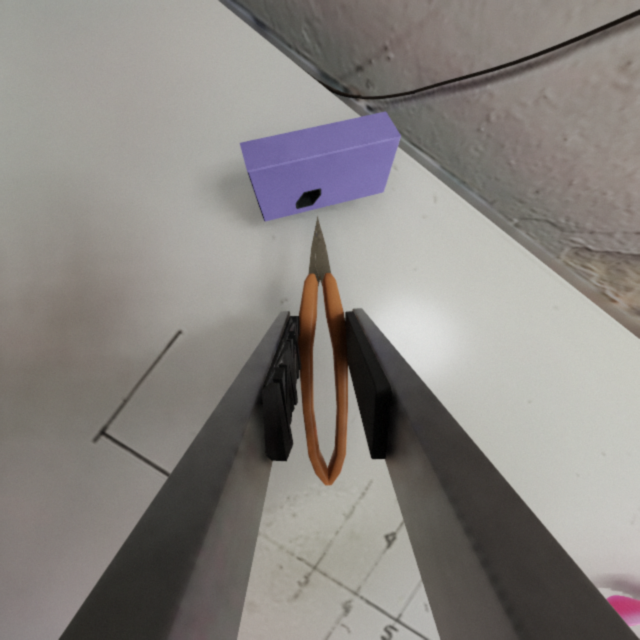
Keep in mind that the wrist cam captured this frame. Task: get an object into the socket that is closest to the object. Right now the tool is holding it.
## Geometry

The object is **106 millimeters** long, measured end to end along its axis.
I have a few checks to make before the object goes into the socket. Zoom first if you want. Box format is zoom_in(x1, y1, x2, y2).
zoom_in(230, 170, 370, 310)
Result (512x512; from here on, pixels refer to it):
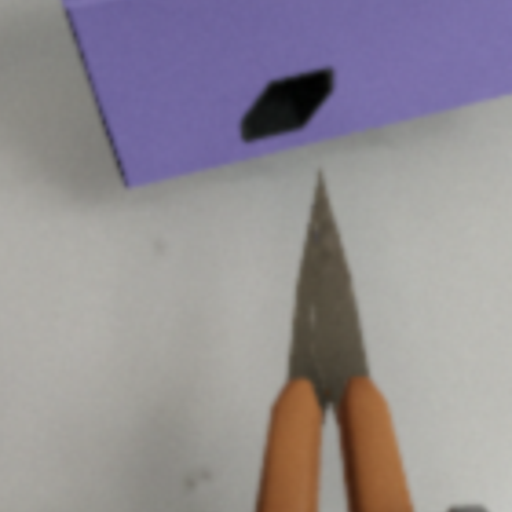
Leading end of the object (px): (319, 171)
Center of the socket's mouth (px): (286, 106)
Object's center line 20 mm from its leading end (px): (326, 331)
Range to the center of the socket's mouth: 11.4 cm
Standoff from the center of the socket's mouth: 12.5 mm
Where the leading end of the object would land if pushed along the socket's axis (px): (290, 94)
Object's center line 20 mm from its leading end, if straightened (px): (370, 307)

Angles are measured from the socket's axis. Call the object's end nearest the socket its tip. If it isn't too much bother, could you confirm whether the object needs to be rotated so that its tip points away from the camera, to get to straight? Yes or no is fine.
Yes

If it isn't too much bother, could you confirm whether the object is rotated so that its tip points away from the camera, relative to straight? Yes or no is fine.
No

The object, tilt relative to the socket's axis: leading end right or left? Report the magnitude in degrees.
17° right

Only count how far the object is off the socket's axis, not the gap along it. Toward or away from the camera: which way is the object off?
Toward the camera

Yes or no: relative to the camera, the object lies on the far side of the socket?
No

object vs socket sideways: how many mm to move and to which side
0.9 mm, left
